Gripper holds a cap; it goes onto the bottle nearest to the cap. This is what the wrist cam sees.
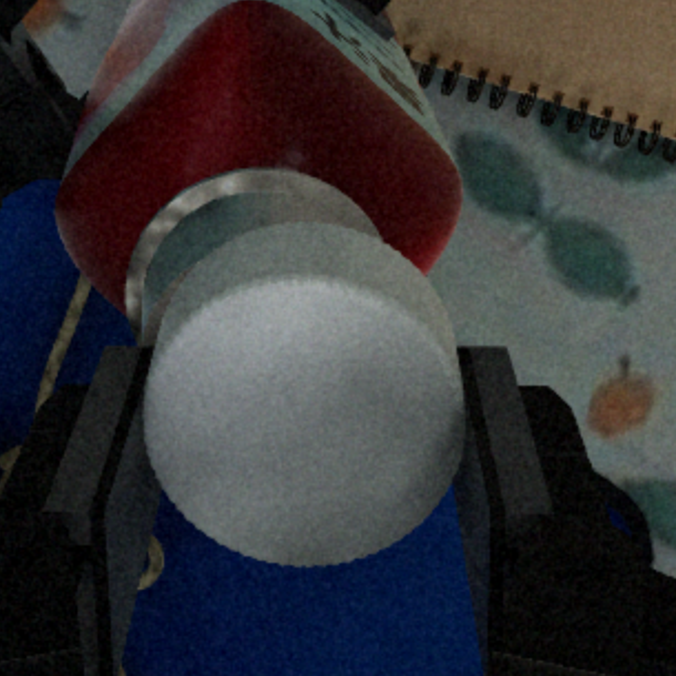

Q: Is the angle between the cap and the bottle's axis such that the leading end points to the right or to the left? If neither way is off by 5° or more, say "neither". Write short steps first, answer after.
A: Leading end at (306,360)
10 mm back along its center line: (304,400)
If it were straight, that would be at (309,401)
The difference has a component of 4.6 px to the left
At about 7.78 px/mm, that's 4.6 / 7.78 = 0.6 mm
Its rear end leans asin(0.6 / 10) = 3° that way, so its leading end points to the right
=> neither
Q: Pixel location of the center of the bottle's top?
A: (261,354)
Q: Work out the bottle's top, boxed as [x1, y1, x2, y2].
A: [140, 245, 379, 459]
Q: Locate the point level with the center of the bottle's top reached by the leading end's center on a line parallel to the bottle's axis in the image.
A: (305,352)
